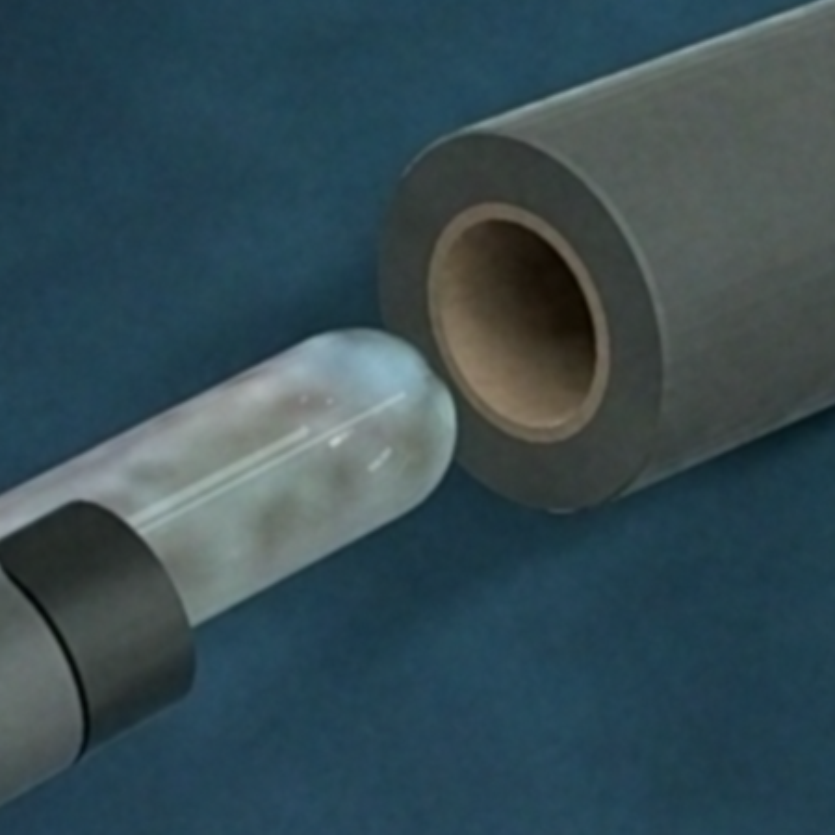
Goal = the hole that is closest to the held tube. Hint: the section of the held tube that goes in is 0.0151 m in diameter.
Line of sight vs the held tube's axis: 56°
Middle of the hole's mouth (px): (517, 323)
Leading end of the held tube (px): (429, 388)

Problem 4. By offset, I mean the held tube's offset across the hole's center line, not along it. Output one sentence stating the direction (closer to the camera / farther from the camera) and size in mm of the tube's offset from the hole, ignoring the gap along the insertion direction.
The tube is 1 mm closer to the camera.

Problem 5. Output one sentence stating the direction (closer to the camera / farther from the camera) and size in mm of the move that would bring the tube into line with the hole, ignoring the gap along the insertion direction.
Move it 1 mm farther from the camera.
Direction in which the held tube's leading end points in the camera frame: [0.69, -0.39, 0.60]
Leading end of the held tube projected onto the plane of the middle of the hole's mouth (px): (538, 344)
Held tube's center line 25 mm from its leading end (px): (183, 516)

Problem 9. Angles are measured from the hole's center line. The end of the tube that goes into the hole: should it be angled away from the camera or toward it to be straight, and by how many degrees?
Away from the camera, 7°
